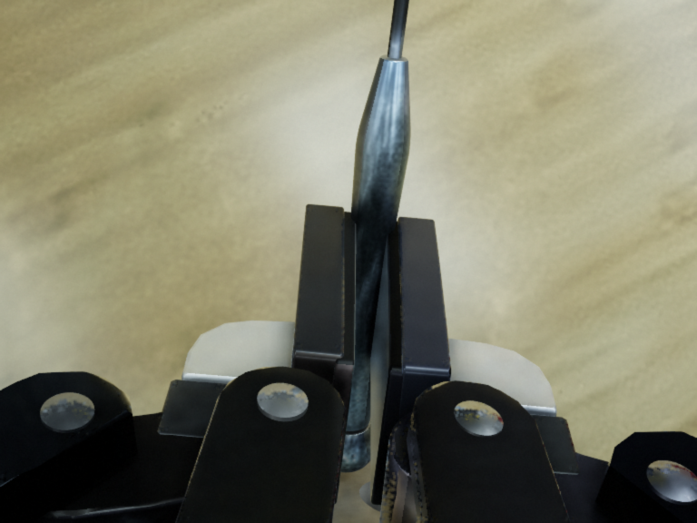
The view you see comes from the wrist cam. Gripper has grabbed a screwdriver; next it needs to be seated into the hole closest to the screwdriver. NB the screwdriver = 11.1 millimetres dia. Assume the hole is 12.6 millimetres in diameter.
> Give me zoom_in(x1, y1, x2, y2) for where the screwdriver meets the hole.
zoom_in(180, 153, 550, 523)
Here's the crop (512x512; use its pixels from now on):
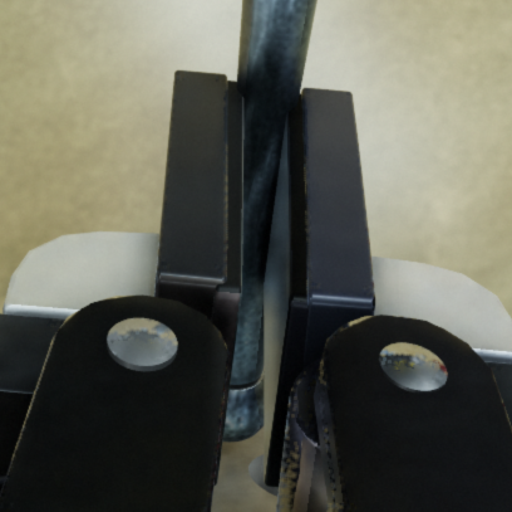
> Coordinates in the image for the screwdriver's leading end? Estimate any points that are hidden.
(225, 420)
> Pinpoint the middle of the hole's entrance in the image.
(302, 477)
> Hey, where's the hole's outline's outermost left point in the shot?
(248, 467)
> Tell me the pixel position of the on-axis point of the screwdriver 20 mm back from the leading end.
(243, 279)
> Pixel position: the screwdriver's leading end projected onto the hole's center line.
(306, 452)
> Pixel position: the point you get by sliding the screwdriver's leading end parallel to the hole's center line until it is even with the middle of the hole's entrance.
(221, 444)
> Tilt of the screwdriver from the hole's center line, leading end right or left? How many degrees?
1 deg right
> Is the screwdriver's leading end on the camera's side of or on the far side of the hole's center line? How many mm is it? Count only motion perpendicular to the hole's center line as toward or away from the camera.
4.8 mm to the far side
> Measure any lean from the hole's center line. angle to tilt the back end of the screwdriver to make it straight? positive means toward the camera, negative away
-16°
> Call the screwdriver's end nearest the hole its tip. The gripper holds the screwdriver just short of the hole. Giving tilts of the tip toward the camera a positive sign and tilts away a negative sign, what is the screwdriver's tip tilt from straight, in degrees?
-16°
